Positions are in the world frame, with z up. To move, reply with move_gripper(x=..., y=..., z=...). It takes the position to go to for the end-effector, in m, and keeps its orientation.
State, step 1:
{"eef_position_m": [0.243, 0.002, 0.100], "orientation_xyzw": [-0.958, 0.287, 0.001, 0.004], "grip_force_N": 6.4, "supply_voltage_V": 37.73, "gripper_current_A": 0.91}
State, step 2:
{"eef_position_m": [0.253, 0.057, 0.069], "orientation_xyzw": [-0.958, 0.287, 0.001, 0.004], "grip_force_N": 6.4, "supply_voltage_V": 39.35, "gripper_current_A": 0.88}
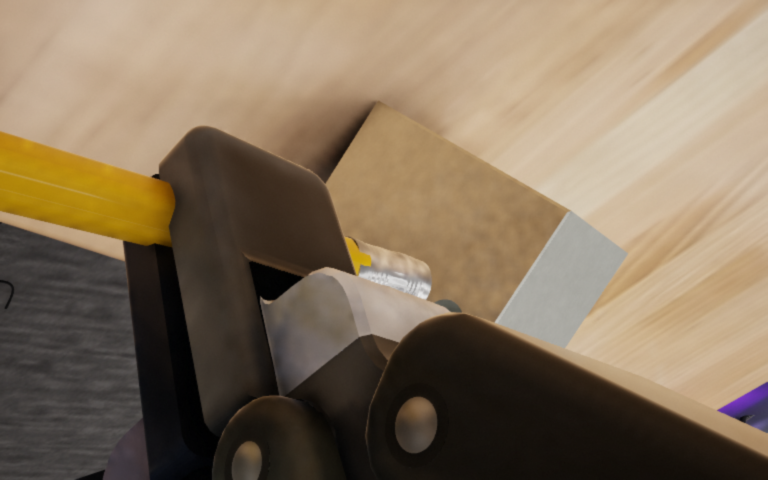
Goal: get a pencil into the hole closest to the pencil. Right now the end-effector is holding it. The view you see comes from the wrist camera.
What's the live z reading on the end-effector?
0.069 m
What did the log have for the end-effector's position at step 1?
[0.243, 0.002, 0.100]
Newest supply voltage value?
39.35 V
